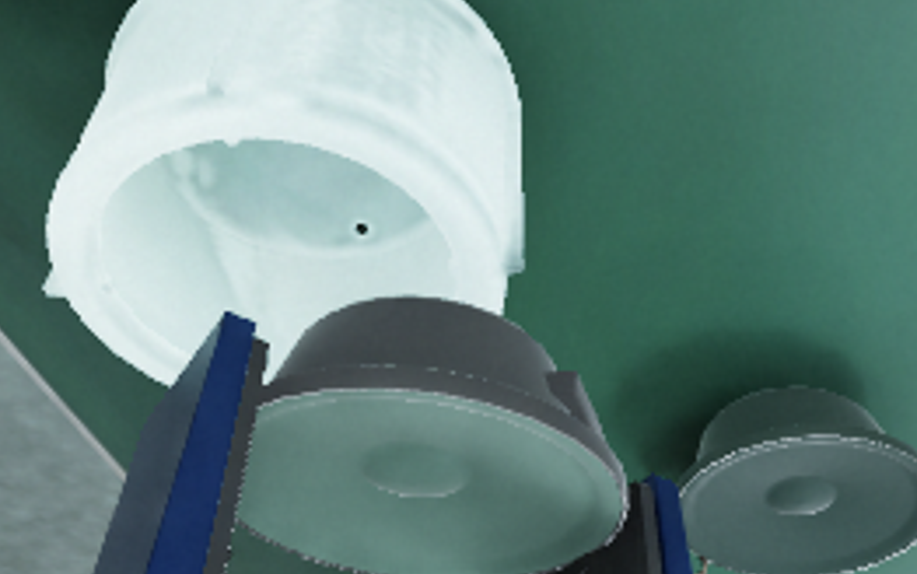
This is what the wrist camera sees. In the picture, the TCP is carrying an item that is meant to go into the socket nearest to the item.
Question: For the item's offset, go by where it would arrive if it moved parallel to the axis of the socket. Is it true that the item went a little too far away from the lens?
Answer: Yes
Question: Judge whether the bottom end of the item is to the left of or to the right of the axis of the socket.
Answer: Right
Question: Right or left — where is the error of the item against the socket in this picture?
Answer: Right
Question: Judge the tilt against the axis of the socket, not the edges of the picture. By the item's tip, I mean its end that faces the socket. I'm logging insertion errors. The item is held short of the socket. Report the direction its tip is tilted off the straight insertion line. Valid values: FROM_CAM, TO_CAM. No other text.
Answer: TO_CAM
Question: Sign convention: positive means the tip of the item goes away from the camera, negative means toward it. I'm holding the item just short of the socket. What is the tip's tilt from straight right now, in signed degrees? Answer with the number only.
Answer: -7
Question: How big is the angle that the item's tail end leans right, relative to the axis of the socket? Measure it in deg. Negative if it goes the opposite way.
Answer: -1
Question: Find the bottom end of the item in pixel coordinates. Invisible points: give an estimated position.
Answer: [425, 360]
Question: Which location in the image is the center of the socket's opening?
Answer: [275, 282]
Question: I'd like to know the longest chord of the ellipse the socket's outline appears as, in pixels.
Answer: 367
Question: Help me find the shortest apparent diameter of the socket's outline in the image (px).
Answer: 248
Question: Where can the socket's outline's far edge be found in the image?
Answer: [266, 393]
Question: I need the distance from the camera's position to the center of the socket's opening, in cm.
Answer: 14.5 cm
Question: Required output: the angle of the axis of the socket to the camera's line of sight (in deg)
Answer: 48
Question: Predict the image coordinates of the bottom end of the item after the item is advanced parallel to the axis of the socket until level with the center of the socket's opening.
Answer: [429, 316]
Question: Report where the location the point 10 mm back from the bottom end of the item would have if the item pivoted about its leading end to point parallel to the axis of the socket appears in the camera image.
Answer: [420, 423]
